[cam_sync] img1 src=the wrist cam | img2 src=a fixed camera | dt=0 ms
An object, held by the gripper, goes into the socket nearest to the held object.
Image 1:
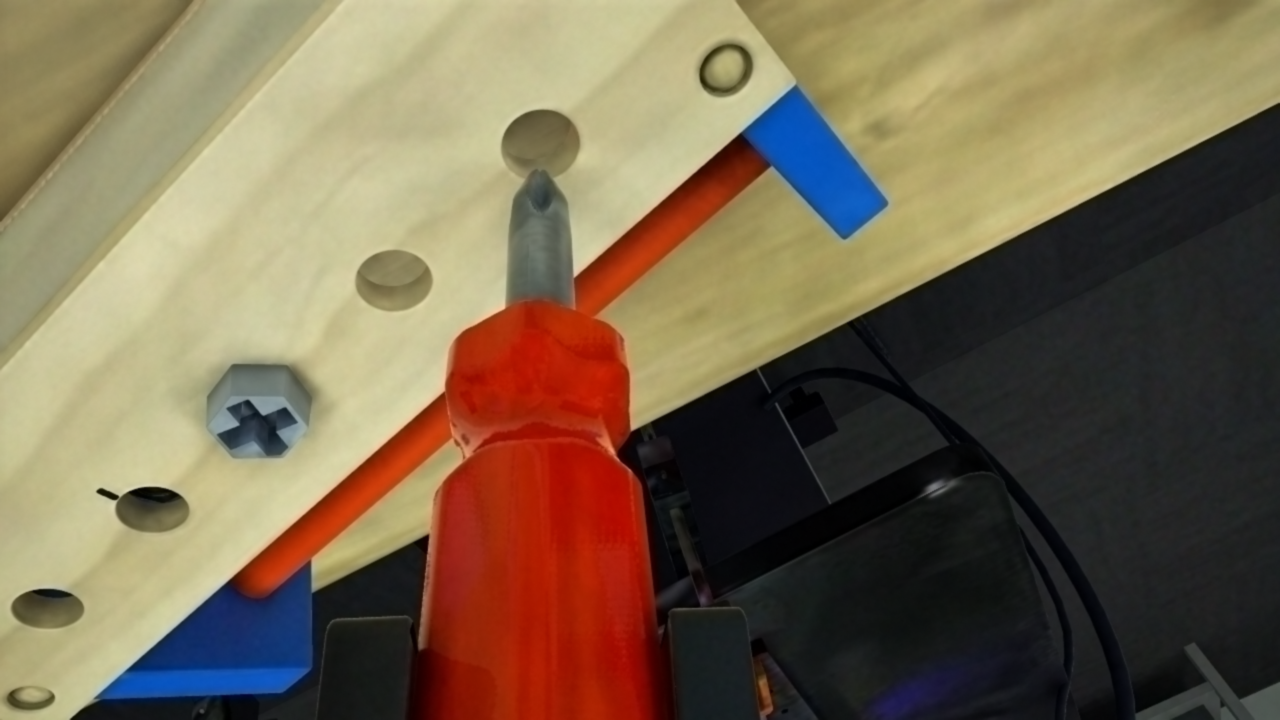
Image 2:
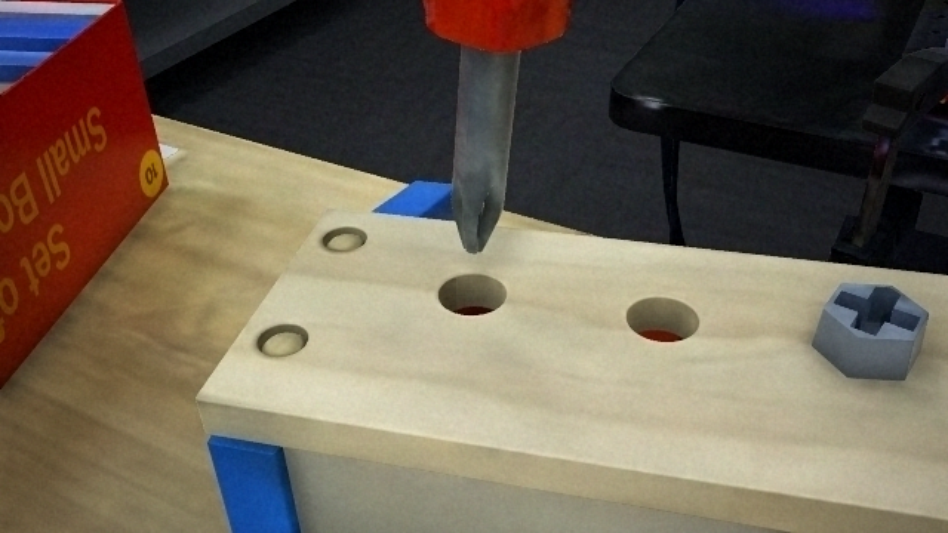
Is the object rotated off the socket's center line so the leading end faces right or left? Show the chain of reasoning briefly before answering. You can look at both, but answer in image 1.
Leading end at (539, 178)
50 mm back along its center line: (540, 359)
If it were straight, that would be at (598, 353)
The difference has a component of 56.6 px left
At about 7.25 px/mm, that's 56.6 / 7.25 = 7.8 mm
Its back end leans asin(7.8 / 50) = 9° that way, so its leading end points right
=> Right
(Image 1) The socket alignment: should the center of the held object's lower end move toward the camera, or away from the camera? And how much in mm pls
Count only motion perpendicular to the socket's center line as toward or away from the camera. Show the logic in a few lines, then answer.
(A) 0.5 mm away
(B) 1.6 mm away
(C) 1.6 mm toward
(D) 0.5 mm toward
Image 1: leading end at (539, 178), socket at (540, 146)
Image 2: leading end at (473, 248), socket at (472, 293)
Let g be the gap along the axis, d the offset away from image 1's camera, and s the offset to the right in image 1
s ≈ -2.1 mm
In image 1 it looks 5.1 mm out along the axis: 0.48 g + 0.88 d + 0.01 s = 5.1
In image 2 it looks 9.2 mm out along the axis: 0.79 g + 0.45 d + 0.41 s = 9.2
Solving: g = 13.7 mm, d = -1.6 mm
=> B
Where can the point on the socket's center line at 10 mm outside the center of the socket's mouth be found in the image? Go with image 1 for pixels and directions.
(549, 172)
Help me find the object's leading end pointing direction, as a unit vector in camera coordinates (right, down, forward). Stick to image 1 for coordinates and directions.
[-0.08, -0.64, 0.76]
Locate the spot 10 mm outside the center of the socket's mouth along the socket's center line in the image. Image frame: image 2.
(471, 255)
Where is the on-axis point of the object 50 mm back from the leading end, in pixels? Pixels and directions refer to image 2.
(492, 29)
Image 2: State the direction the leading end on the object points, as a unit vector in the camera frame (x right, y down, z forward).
[-0.07, 0.73, 0.68]
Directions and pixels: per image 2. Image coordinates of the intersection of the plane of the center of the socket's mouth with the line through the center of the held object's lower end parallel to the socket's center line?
(475, 300)
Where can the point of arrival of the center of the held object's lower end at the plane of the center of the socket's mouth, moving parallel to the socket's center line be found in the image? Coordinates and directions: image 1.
(527, 143)
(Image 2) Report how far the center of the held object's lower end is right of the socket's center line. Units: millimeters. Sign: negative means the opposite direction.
0.6
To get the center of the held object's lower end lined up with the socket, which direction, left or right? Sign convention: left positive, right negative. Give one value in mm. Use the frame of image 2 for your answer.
0.6
